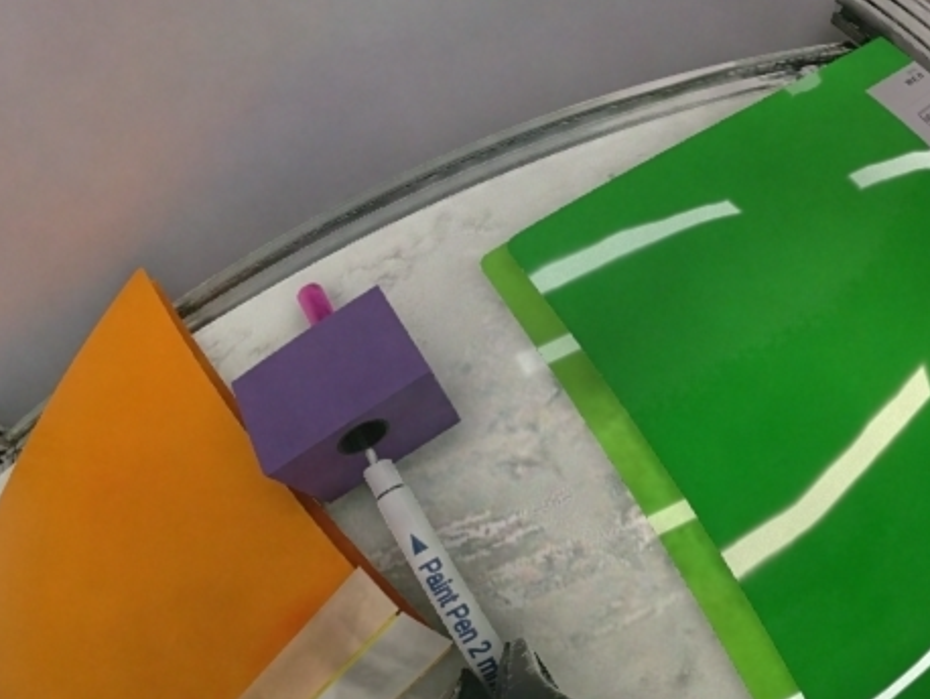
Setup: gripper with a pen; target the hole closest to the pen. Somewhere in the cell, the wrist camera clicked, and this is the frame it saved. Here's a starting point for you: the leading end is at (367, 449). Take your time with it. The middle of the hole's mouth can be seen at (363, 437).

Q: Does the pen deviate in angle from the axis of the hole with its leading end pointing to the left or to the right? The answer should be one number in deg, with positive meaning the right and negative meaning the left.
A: 0

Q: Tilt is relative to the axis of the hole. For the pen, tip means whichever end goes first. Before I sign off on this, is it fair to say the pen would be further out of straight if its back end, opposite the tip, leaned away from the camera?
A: Yes

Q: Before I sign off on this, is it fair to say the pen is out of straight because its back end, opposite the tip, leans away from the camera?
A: Yes

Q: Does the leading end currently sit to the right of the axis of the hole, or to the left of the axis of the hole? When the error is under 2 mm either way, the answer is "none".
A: none

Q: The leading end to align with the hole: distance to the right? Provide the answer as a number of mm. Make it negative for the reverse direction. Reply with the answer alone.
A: 0.5

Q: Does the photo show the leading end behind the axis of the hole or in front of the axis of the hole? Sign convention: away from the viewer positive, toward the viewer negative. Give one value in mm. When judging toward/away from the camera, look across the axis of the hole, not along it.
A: -0.1
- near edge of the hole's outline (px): (358, 426)
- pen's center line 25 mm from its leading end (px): (413, 533)
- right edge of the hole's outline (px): (386, 425)
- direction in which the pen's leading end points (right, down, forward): [-0.51, -0.79, 0.34]
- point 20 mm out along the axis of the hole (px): (398, 501)
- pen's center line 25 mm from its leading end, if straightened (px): (412, 531)
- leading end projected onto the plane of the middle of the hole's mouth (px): (362, 438)
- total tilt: 5 deg
